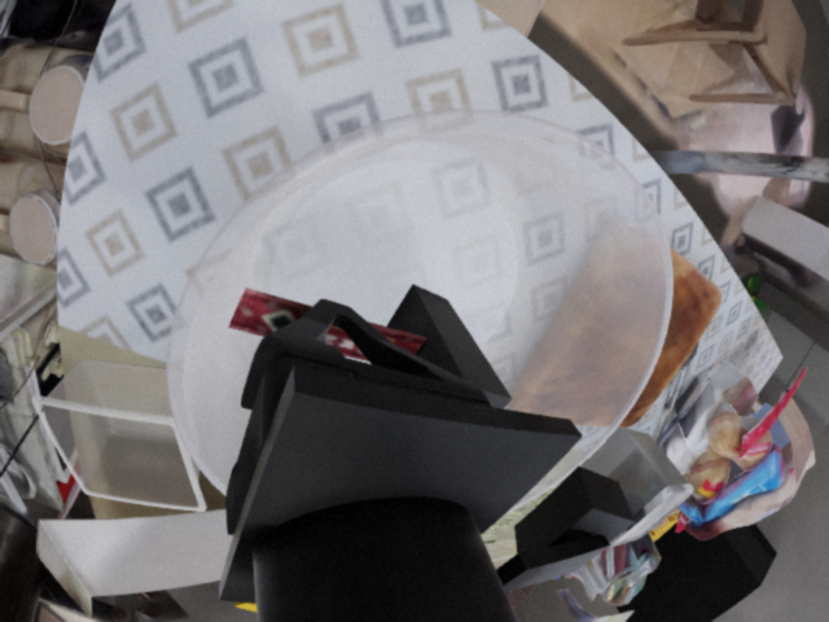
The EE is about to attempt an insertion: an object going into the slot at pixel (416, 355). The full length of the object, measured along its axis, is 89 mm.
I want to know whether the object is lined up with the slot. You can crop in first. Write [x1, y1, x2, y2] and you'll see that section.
[230, 160, 530, 460]
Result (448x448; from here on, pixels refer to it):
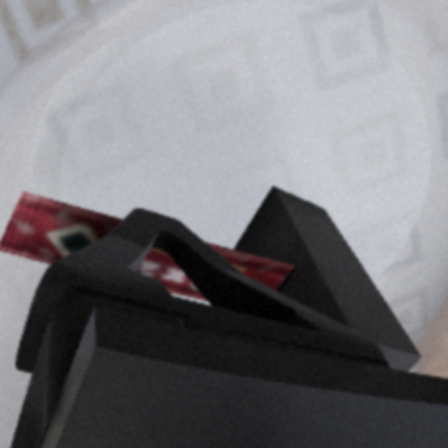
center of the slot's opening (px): (278, 292)
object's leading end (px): (274, 289)
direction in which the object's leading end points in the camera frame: [0.84, 0.25, 0.49]
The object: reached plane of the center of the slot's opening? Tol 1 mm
no
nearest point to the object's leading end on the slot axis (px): (259, 285)
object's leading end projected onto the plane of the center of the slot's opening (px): (294, 296)
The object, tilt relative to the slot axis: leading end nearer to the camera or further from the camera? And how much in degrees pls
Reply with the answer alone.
2° further
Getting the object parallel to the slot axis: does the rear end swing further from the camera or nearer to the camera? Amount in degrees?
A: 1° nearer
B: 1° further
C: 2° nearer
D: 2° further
D
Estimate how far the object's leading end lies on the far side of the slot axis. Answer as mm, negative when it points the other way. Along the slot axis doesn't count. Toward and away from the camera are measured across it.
-10.9
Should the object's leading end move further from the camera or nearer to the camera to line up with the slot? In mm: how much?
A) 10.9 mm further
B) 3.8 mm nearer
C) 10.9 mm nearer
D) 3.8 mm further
A
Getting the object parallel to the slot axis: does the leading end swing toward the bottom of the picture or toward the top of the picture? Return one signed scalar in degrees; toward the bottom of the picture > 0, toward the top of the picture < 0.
5
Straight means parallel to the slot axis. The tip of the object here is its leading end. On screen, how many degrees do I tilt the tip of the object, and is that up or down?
5°, down
